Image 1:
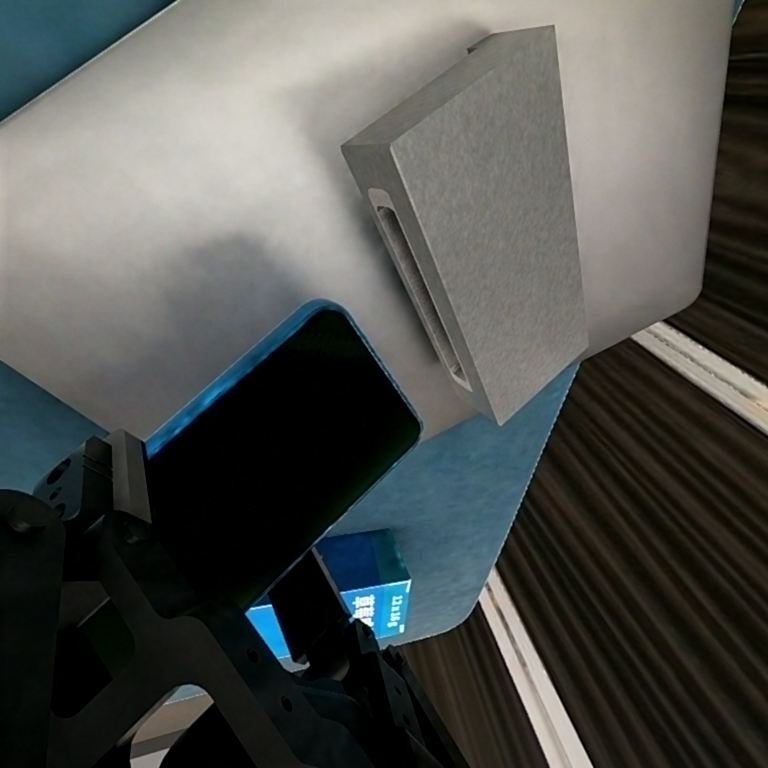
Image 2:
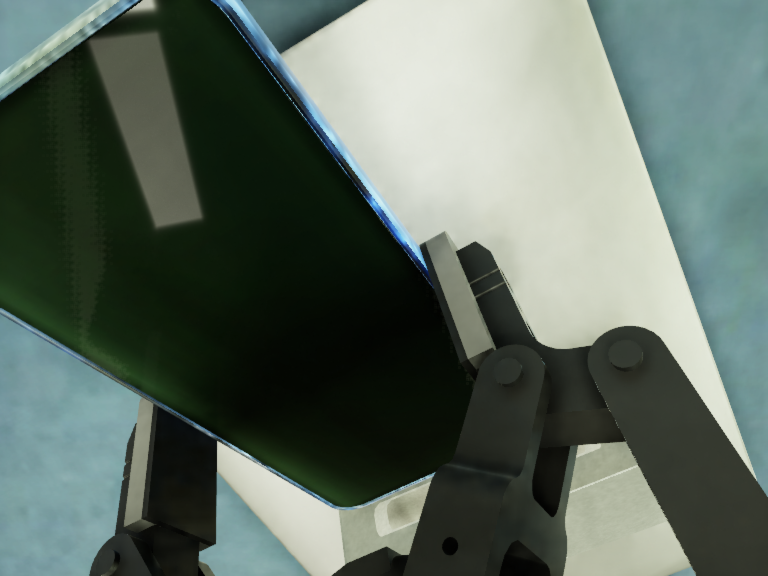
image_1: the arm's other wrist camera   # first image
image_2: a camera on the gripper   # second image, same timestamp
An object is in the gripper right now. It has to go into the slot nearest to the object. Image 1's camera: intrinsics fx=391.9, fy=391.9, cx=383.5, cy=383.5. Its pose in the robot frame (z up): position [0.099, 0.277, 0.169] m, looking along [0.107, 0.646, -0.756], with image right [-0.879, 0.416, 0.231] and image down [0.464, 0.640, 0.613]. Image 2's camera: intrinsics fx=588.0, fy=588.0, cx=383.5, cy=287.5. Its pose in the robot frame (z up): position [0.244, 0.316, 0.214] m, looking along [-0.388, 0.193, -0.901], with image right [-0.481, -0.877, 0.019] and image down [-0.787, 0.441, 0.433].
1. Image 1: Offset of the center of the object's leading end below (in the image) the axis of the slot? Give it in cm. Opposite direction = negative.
0.71

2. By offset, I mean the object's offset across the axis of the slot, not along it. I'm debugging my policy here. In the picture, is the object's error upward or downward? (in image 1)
Downward

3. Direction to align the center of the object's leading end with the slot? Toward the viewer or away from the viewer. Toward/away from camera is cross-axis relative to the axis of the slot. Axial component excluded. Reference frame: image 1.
Toward

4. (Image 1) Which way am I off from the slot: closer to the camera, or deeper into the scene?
Deeper into the scene.

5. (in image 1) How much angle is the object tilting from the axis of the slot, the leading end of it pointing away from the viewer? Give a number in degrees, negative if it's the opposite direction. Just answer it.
0

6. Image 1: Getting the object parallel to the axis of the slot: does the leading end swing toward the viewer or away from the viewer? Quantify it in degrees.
0 deg

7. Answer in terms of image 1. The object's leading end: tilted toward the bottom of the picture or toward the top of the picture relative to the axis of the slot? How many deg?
Up, 3 deg

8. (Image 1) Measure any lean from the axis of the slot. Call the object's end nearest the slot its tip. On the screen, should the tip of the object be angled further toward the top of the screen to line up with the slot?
No
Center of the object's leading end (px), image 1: (386, 368)
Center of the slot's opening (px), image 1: (428, 308)
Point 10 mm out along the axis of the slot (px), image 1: (407, 325)
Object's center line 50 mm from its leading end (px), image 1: (279, 467)
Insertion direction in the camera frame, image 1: [0.76, -0.64, 0.14]
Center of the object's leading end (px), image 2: (438, 462)
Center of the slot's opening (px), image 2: (480, 478)
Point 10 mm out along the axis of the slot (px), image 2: (471, 467)
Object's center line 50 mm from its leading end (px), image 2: (364, 398)
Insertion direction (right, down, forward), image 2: [0.45, 0.61, 0.66]
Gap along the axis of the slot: 2.54 cm
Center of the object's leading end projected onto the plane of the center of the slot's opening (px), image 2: (464, 491)
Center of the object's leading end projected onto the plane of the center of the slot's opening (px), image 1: (438, 324)
